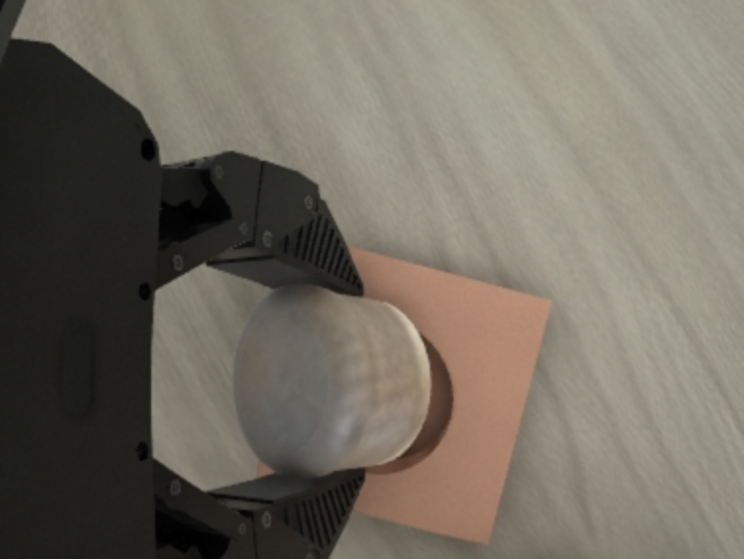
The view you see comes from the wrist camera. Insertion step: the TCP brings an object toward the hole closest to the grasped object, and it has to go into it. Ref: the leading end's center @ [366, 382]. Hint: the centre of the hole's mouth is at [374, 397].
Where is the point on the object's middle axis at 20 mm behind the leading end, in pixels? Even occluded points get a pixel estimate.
[329, 382]

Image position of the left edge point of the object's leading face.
[311, 381]

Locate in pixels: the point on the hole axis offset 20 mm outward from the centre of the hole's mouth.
[365, 404]

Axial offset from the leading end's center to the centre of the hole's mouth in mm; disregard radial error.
Hard to tell from nearly end-on: roughly 0 to 20 mm. A side view would help.

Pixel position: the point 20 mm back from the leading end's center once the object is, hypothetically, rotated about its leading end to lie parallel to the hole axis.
[355, 388]

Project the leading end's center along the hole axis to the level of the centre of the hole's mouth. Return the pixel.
[373, 378]

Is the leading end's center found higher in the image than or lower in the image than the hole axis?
higher

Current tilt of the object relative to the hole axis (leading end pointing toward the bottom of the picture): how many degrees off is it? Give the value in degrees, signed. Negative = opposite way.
5

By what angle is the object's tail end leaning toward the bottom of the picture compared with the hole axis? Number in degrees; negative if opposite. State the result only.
-5

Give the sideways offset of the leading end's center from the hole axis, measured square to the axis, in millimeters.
8.0
